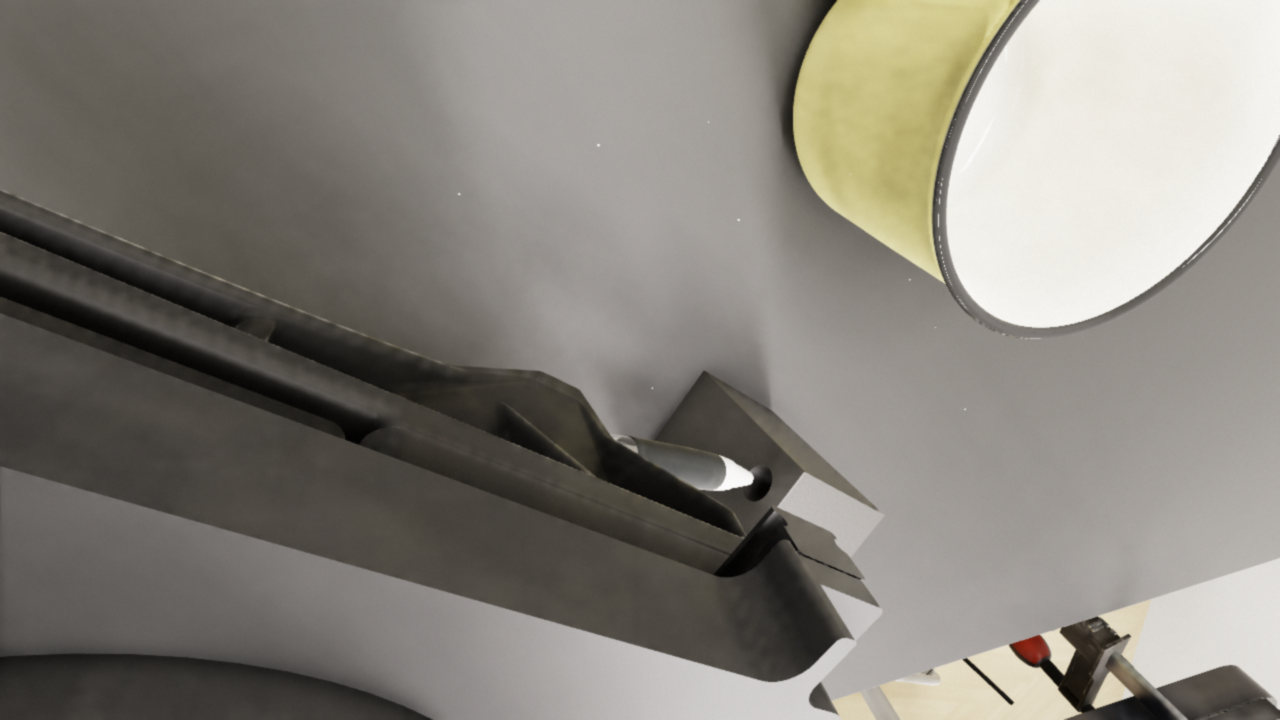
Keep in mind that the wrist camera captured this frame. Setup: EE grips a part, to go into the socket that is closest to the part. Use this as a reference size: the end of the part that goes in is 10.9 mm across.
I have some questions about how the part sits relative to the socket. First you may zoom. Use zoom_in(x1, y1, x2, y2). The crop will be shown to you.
zoom_in(620, 360, 790, 530)
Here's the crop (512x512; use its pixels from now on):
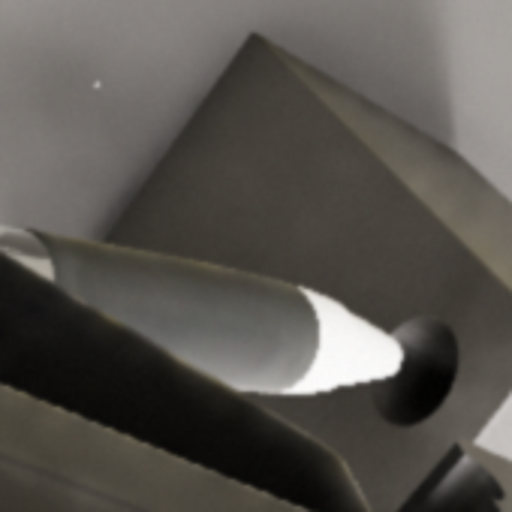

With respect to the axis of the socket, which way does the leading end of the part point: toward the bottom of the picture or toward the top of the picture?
up

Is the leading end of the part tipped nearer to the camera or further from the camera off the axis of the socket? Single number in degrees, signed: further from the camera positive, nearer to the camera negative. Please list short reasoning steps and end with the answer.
If it were straight, the part would be seen about 48° from end-on
It's seen about 35° from end-on
Its tail end leans 48 - 35 = 13° nearer to the camera, so its leading end points further from the camera
So: 13

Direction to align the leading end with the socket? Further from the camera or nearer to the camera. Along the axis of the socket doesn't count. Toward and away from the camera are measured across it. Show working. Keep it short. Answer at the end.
Leading end at (387, 356), socket at (413, 370)
Gap along the axis ≈ 6.5 mm
Pushed straight in, it lands at (430, 378)
Its miss has a component of 18.2 px nearer to the camera
Scale that way ≈ 6.78 px/mm
Offset = 18.2 / 6.78 = 2.7 mm
So: further
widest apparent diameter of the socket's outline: 115 px
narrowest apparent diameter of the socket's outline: 80 px
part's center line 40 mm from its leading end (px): (123, 309)
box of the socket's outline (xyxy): [371, 316, 458, 426]
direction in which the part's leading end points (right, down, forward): [0.69, 0.23, 0.68]
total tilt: 17 degrees
